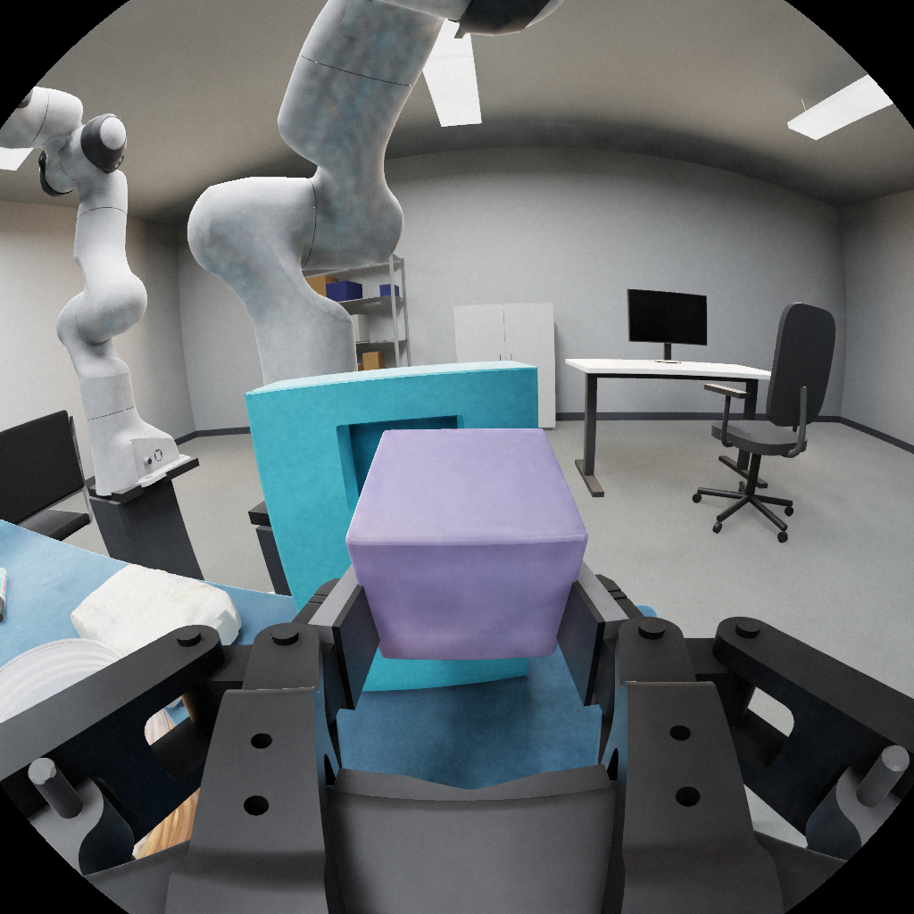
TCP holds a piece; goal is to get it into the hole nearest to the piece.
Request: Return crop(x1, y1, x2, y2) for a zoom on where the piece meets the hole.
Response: crop(350, 320, 730, 700)
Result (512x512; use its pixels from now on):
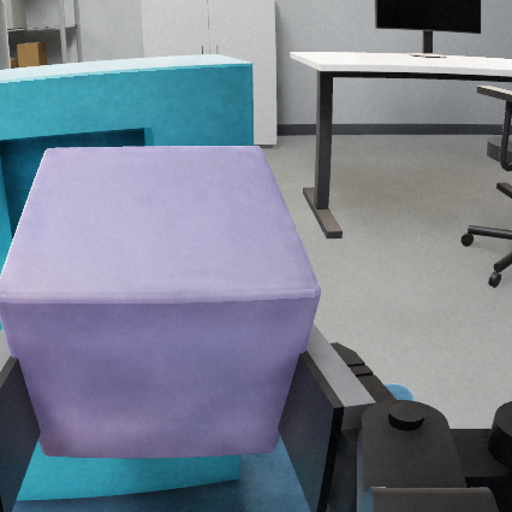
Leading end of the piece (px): (154, 232)
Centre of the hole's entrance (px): (74, 214)
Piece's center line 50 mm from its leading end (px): (157, 394)
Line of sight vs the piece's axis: 37°
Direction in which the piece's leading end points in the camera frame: [0.00, -0.52, 0.86]
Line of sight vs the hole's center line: 21°
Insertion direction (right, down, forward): [-0.10, -0.30, 0.95]
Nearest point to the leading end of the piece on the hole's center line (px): (71, 255)
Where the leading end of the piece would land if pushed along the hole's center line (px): (142, 195)

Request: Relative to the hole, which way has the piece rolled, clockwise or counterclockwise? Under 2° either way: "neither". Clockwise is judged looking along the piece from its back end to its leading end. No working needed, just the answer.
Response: neither

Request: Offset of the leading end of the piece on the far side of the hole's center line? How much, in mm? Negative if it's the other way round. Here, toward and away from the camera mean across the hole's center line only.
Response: -4

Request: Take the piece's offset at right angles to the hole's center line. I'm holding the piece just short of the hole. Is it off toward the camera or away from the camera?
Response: It's off toward the camera.

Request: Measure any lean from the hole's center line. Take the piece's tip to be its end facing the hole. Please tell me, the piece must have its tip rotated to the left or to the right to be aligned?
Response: To the left.

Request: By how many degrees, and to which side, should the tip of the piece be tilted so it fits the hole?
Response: 7° to the left

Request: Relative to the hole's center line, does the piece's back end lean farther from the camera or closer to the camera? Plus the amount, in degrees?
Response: Farther, 13°

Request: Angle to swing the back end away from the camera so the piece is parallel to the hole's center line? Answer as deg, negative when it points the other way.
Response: -13
